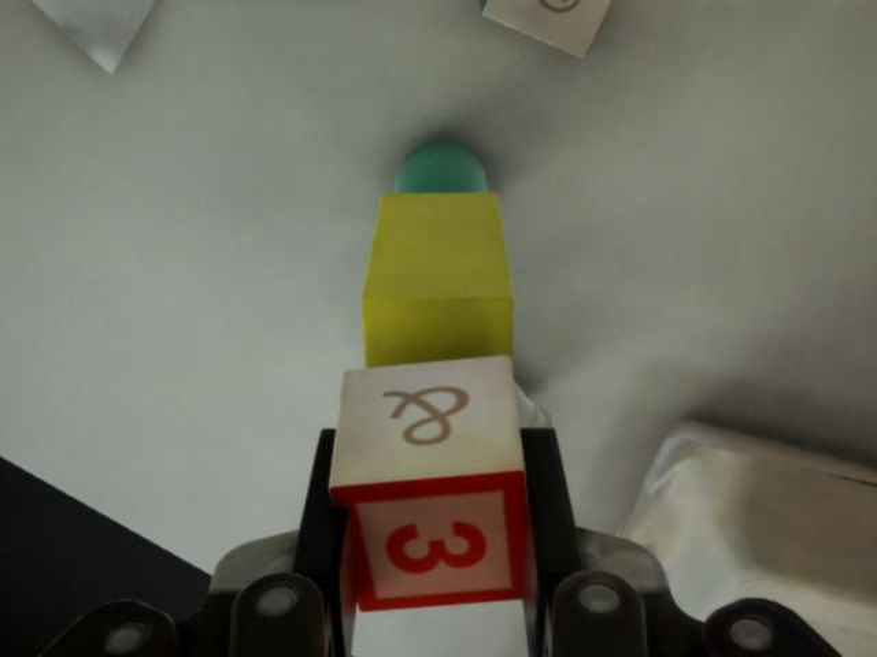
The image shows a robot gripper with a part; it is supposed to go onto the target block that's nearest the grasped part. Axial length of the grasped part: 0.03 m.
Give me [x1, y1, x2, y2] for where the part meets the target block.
[280, 287, 650, 657]
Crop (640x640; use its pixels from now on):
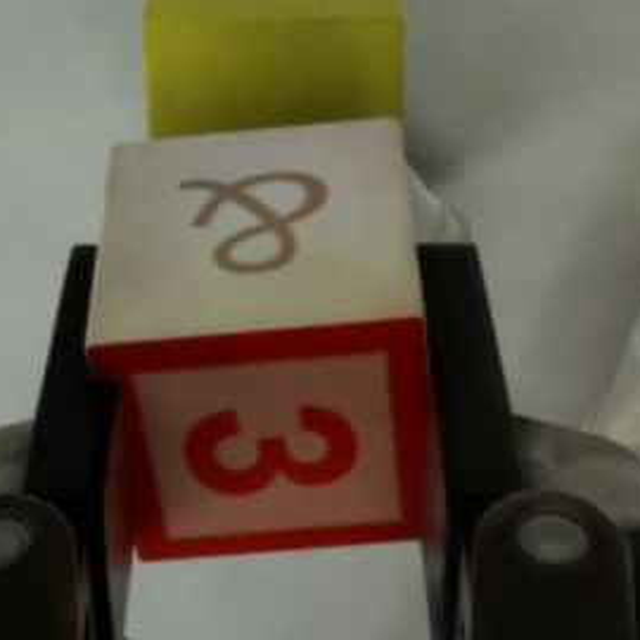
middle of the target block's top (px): x=274, y=133
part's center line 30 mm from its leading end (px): x=271, y=449
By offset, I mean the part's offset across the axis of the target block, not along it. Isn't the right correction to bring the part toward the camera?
Yes
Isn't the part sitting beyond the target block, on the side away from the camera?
Yes
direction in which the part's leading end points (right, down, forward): [-0.01, -0.57, 0.82]
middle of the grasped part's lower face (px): x=269, y=237
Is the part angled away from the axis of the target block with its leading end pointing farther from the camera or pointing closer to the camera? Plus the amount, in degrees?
closer, 7°
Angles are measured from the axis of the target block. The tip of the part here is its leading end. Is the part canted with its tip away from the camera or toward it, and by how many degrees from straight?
Tip toward the camera, 7°
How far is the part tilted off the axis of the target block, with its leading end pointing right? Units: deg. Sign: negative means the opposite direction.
-1
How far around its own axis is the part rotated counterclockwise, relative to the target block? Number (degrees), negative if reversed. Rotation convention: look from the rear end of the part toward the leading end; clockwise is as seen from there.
5
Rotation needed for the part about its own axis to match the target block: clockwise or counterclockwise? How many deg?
clockwise, 5°
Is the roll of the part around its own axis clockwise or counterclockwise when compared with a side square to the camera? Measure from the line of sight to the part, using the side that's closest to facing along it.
counterclockwise
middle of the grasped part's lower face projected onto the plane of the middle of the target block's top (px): x=270, y=192
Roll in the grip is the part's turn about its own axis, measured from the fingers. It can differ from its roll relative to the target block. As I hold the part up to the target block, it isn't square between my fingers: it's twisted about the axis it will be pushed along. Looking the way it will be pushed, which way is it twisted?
Counterclockwise
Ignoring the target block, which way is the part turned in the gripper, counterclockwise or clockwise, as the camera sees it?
It's turned counterclockwise in the gripper.
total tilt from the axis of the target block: 7°
